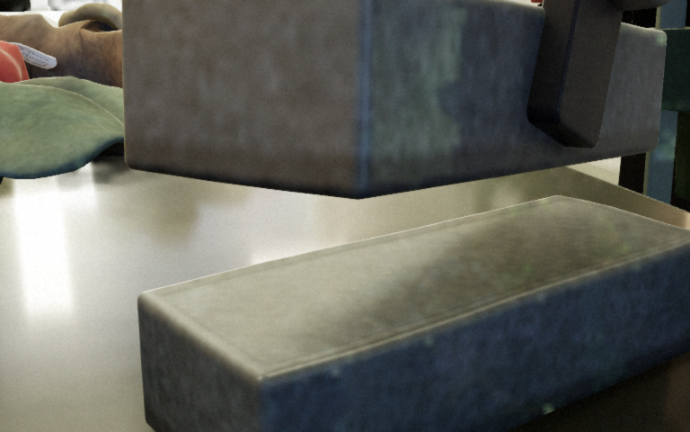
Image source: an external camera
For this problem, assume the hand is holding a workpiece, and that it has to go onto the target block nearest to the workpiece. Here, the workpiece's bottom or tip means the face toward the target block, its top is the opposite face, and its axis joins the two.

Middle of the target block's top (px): (452,258)
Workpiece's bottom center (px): (443,160)
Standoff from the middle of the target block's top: 0.022 m
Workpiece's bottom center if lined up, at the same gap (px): (454,156)
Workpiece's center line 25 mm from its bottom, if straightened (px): (446,36)
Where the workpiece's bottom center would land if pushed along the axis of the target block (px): (441,263)

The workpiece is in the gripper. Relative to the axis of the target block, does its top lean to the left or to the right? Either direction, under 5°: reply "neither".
neither

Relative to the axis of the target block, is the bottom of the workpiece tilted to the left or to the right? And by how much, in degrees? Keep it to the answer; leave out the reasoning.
Left, 1°

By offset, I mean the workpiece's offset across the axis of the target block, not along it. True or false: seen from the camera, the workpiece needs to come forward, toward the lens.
False

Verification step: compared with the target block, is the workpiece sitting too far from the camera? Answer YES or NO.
NO

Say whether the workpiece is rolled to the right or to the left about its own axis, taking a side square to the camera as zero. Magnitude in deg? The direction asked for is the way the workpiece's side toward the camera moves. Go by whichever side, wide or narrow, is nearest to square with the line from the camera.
Left, 30°

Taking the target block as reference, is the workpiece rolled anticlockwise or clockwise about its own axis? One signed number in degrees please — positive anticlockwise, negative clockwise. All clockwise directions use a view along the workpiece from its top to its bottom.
17

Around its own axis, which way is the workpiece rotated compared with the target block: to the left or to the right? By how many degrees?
Right, 17°

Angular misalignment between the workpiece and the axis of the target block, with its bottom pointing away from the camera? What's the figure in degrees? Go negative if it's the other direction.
-6
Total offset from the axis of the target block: 0.004 m
